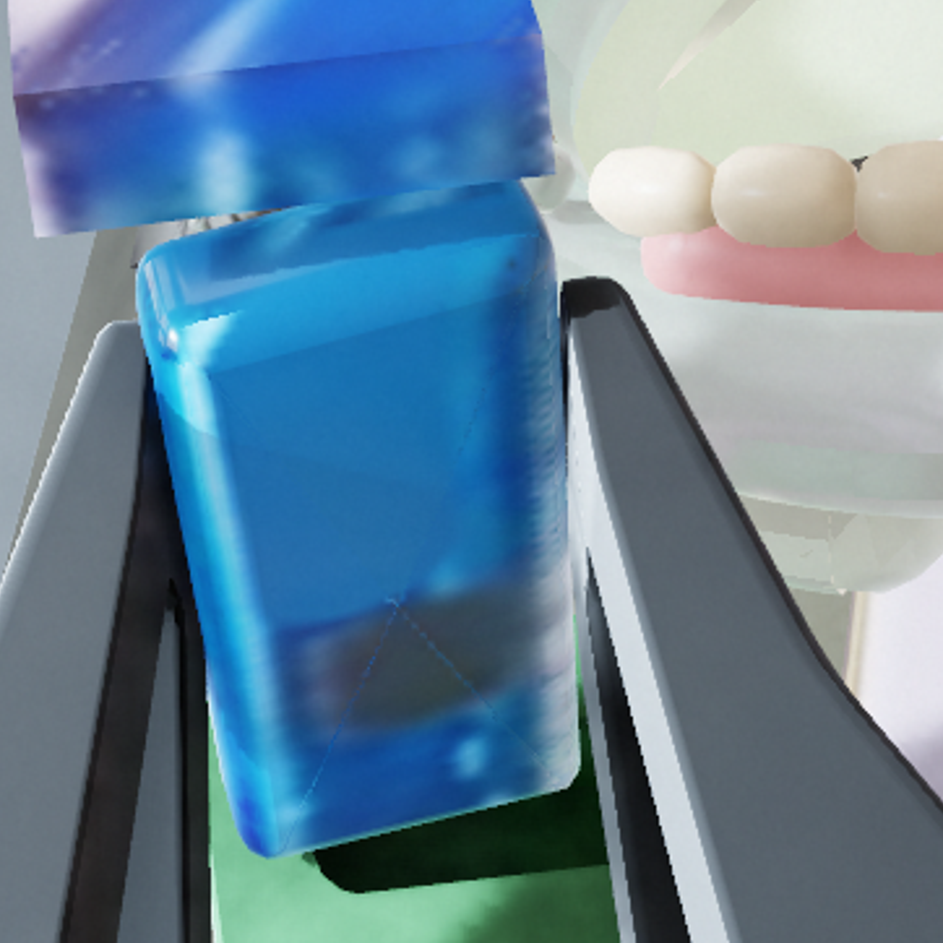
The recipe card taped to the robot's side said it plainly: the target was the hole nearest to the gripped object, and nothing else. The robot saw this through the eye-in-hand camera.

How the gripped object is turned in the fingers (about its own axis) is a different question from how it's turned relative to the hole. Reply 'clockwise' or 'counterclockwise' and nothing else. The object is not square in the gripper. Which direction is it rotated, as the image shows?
counterclockwise

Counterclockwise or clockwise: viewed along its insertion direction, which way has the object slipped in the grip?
It has slipped counterclockwise in the grip.

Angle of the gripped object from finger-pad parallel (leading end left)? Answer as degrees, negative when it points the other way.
+4

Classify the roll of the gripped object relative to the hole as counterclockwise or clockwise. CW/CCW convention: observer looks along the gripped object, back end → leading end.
Counterclockwise

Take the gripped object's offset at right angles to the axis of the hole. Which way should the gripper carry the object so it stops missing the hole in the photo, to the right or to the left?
It should carry it to the right.

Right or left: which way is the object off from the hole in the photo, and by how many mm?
Left, 7 mm

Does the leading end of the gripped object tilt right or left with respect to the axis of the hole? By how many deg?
Right, 1°

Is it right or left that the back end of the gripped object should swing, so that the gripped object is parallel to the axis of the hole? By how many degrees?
Right, 1°

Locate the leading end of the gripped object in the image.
(398, 782)

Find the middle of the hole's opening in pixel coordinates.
(492, 800)

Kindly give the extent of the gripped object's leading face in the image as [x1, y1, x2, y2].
[221, 697, 580, 874]

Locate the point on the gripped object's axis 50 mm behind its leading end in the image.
(395, 274)

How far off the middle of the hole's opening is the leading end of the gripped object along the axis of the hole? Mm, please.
2 mm

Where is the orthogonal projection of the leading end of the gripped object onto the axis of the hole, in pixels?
(493, 786)

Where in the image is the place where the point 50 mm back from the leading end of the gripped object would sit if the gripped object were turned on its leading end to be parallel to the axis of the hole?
(417, 278)

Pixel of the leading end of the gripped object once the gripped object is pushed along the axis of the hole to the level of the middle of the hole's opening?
(398, 796)
